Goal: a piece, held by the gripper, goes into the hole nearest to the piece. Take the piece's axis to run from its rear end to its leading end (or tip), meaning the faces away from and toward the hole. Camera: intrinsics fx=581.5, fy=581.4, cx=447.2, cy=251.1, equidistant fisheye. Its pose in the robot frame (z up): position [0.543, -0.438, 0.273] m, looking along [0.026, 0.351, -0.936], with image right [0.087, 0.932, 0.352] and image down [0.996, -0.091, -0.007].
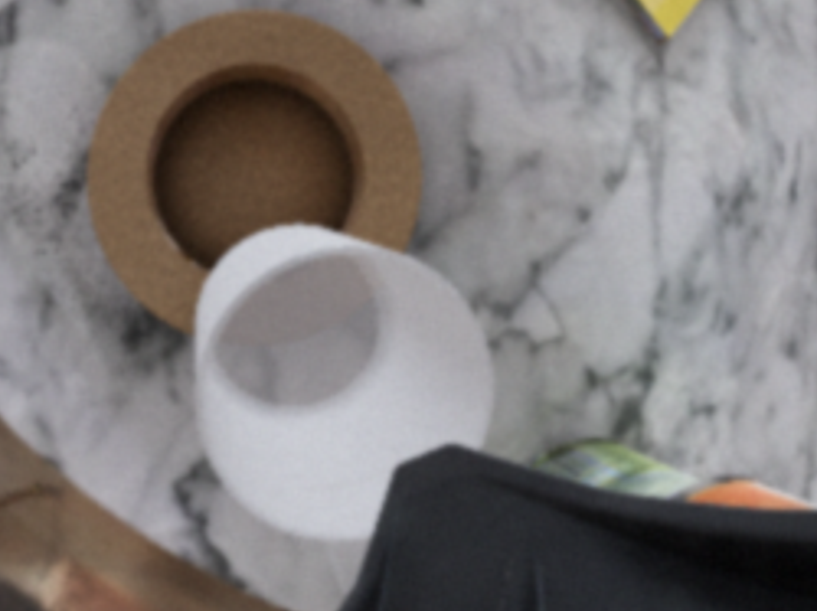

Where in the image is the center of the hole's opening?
(256,170)

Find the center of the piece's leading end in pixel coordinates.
(296,325)

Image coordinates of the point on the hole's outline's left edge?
(145,169)

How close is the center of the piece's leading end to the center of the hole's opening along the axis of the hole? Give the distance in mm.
Unclear from nearly end-on: probably 0 to 6 mm. A side view would settle it.

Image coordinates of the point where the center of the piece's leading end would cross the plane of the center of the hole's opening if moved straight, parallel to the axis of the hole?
(294,323)

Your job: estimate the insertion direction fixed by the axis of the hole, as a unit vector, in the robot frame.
[0.00, 0.00, -1.00]

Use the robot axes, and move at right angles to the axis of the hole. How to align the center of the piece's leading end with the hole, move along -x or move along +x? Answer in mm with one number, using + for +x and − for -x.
-34.8

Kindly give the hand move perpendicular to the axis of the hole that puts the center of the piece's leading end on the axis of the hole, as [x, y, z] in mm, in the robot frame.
[-34.8, -5.7, 0.0]

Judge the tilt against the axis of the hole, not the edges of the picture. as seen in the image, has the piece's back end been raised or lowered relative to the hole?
it's been lowered.

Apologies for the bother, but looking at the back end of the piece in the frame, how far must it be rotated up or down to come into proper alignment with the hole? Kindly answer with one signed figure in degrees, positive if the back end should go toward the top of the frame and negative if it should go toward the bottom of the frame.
+8°

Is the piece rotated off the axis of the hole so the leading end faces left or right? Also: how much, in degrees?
4 degrees left

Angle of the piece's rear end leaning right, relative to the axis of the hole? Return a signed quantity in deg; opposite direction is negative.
4

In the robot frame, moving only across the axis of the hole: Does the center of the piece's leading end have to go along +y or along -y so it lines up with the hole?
-y

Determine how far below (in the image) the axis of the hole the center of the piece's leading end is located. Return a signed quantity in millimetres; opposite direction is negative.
34.1

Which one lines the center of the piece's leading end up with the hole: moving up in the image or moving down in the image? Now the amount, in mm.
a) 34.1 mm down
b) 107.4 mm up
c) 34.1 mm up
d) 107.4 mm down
c
